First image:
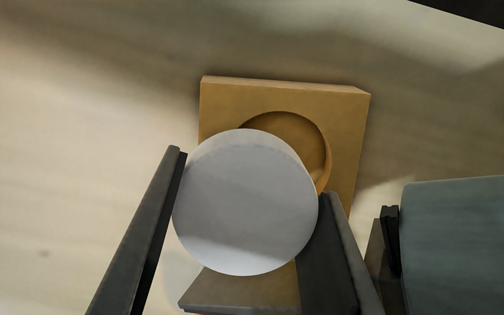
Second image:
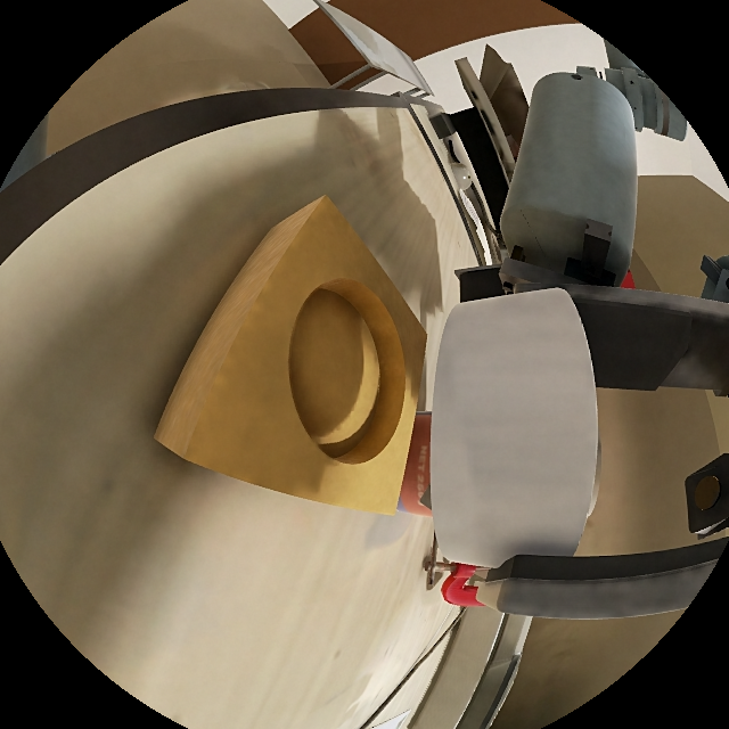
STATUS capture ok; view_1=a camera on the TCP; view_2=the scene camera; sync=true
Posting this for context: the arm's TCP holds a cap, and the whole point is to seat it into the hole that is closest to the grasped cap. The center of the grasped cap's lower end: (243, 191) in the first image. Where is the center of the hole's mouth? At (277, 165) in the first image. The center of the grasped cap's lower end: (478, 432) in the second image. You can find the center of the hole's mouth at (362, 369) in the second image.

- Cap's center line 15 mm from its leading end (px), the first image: (245, 208)
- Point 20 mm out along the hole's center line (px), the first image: (282, 181)
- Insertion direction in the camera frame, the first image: [-0.07, -0.32, 0.94]
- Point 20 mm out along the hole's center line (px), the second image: (425, 363)
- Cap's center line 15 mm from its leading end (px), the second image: (550, 430)
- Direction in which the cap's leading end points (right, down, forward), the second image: [-0.81, 0.09, 0.58]
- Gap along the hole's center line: 35.0 mm
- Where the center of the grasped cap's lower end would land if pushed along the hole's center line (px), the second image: (345, 428)
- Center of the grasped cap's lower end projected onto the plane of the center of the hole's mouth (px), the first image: (240, 162)
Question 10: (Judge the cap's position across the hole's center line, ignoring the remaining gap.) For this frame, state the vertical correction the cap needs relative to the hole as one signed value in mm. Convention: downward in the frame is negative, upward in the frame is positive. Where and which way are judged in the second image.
+16.3 mm
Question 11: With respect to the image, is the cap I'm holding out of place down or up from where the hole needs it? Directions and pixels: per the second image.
down
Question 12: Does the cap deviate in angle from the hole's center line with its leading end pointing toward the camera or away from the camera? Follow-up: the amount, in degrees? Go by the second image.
Away, 0.3°
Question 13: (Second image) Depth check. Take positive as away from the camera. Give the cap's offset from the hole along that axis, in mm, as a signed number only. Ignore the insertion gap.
-8.3
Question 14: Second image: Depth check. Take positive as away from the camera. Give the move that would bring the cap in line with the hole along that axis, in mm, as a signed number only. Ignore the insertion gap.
+8.3
